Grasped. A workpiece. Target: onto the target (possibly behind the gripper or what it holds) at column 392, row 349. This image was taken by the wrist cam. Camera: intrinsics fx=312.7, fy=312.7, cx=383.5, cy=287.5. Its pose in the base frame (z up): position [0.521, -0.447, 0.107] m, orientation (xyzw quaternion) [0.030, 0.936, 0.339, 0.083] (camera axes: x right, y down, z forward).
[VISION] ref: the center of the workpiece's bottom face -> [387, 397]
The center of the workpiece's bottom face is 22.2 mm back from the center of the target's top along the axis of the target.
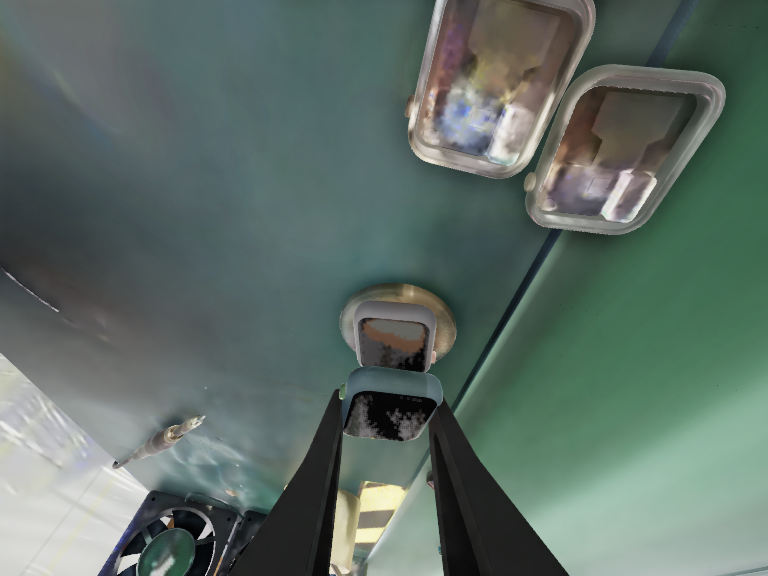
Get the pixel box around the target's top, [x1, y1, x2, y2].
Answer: [355, 317, 432, 376]
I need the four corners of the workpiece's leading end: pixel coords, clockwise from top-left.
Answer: [351, 362], [446, 374], [415, 425], [337, 417]
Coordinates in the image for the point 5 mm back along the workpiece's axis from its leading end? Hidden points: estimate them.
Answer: [387, 409]
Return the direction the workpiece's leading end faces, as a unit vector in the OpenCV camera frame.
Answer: [0.00, -0.66, 0.75]
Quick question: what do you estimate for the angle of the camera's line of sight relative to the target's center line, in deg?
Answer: 52°
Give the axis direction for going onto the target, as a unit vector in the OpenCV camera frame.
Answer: [0.14, -0.64, 0.76]
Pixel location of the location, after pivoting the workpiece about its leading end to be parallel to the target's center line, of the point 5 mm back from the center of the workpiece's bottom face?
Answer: [385, 409]
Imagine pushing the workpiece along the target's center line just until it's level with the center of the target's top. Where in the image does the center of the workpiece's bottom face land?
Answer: [393, 354]
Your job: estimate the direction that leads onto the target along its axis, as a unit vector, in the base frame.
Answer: [0.00, 0.00, -1.00]
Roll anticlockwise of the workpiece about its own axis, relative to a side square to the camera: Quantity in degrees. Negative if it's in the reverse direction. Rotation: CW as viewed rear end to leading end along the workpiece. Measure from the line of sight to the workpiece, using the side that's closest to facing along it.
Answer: -13
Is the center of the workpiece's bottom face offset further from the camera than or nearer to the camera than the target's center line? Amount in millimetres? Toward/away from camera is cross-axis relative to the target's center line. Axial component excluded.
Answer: Further, 3.8 mm
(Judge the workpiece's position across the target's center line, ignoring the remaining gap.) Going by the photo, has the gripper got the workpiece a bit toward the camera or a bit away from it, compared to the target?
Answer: A bit away from the camera, 3.8 mm.
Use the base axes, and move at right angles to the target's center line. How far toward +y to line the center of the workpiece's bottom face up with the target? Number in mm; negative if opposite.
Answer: -3.9
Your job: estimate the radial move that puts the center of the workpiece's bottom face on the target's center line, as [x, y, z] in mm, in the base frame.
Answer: [-0.2, -3.9, 0.0]
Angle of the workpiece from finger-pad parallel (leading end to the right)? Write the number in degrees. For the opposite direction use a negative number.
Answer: 1
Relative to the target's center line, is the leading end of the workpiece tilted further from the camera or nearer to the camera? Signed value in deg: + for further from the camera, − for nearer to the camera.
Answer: -1
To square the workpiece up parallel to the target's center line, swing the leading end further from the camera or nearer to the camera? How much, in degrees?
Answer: Further, 1°
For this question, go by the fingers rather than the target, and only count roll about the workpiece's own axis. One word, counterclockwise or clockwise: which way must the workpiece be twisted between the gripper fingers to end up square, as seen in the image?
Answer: counterclockwise
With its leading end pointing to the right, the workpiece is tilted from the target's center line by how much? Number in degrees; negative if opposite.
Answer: -8
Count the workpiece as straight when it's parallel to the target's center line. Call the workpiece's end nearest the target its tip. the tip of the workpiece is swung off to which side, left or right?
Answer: left
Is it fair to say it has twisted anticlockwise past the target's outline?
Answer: No
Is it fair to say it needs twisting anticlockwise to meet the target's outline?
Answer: Yes
